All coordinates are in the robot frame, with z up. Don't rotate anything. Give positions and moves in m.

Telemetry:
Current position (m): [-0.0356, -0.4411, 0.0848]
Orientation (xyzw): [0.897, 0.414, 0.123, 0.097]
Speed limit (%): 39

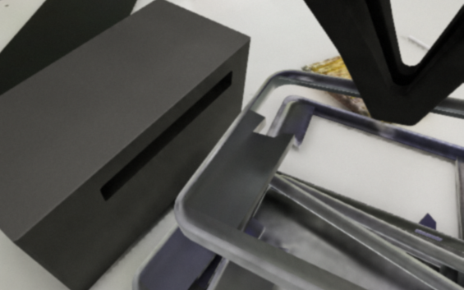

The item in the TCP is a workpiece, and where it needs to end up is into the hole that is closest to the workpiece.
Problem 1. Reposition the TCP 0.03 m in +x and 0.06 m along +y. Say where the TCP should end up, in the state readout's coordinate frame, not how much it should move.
[-0.0056, -0.3811, 0.0848]
